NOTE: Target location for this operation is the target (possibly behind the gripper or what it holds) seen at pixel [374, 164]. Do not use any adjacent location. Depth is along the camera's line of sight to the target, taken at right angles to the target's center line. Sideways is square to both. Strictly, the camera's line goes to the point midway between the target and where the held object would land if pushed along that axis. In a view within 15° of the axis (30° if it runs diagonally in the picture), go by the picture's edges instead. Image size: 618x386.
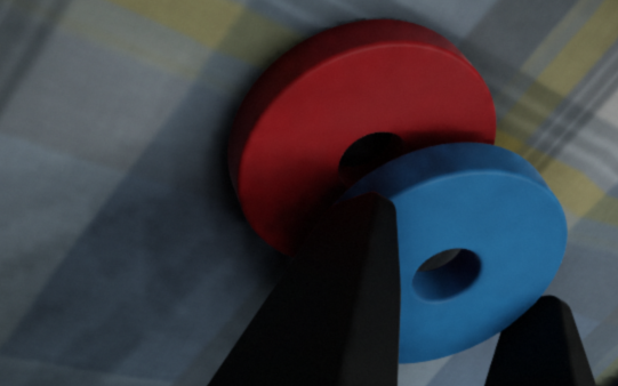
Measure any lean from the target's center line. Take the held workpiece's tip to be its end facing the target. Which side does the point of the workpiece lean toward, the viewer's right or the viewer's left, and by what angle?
The viewer's right, 3°
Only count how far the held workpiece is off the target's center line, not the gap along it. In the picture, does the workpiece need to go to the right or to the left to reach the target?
It needs to go to the left.
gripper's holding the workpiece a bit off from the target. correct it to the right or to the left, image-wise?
to the left
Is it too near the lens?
No
